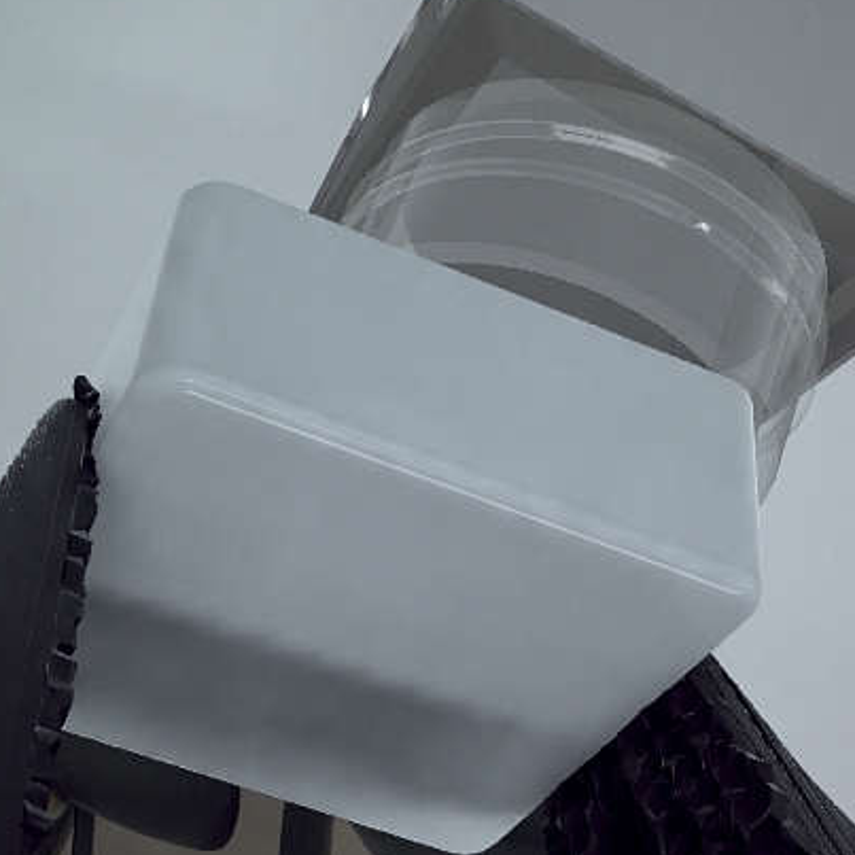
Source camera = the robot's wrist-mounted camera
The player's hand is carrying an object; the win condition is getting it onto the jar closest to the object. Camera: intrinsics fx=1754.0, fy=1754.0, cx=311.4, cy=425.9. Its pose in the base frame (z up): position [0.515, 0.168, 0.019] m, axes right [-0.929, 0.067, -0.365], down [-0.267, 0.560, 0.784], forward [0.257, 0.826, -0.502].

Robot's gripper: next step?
Swing the object's rear end 13 degrees left and 11 degrees farther from the camera, pivoting on its leading end. Shift the object 0.0141 m right and 0.0025 m closer to the camera. Then guide it straight on.
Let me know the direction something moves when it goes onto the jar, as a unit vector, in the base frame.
[0.00, 0.00, -1.00]
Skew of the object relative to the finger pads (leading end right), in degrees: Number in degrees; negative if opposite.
+1
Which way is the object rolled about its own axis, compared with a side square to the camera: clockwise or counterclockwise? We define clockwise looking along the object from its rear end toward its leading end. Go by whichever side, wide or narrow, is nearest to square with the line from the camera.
clockwise
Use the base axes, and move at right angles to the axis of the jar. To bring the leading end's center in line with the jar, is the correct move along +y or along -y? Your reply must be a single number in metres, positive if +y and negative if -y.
+0.0006
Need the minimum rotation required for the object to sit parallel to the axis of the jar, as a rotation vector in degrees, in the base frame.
[-8, 15, 0]
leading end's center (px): (364, 463)
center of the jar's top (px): (532, 409)
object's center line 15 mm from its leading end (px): (349, 578)
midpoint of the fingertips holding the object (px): (349, 531)
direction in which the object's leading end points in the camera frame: [0.12, -0.75, 0.66]
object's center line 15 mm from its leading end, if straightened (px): (312, 582)
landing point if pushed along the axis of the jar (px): (405, 371)
